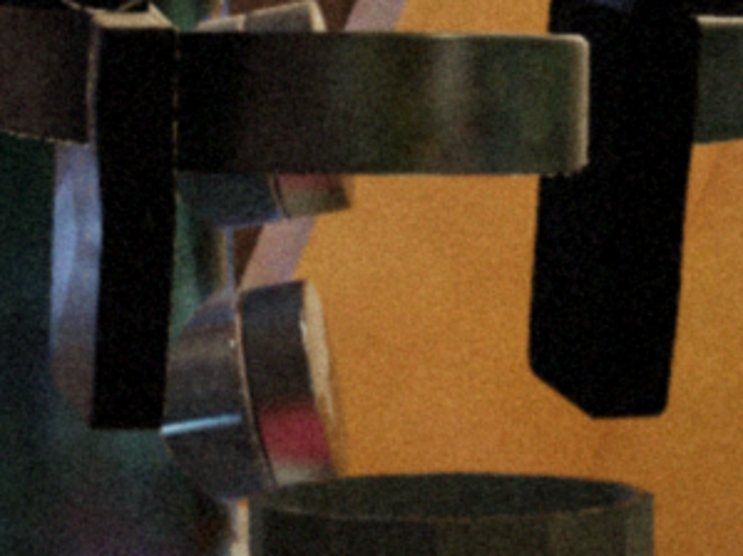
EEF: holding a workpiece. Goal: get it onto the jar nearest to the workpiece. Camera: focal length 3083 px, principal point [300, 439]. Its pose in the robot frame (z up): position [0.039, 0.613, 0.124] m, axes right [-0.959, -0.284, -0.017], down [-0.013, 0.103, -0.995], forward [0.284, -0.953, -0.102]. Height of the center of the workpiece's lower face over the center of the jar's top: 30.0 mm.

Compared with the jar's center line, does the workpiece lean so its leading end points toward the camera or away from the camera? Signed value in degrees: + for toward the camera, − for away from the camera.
0
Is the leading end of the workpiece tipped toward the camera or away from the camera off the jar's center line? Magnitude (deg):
0°
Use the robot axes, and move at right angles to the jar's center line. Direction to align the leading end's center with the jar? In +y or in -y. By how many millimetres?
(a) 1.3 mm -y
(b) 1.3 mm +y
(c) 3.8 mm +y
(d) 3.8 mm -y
c
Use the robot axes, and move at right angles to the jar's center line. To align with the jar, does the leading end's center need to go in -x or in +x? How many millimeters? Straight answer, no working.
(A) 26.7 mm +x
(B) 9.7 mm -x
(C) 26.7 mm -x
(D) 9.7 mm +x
B
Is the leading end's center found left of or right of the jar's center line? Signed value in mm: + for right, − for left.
-8.4
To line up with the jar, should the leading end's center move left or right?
right
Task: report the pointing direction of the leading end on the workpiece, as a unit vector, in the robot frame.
[0.02, 0.00, -1.00]
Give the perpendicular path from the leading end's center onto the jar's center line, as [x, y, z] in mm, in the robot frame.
[-9.7, 3.8, 0.0]
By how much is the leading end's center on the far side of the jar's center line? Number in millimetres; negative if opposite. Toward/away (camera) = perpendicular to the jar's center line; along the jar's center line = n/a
6.2
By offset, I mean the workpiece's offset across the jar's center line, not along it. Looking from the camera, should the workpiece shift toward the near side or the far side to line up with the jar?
Near side
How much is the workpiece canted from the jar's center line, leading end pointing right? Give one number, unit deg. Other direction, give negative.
-1
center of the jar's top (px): [448, 494]
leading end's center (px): [354, 171]
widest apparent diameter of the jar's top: 399 px
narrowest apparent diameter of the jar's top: 48 px
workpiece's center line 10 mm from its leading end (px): [355, 64]
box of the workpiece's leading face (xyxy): [124, 167, 586, 176]
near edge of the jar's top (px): [452, 520]
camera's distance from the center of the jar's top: 28.7 cm
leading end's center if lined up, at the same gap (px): [445, 171]
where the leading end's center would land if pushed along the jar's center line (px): [359, 487]
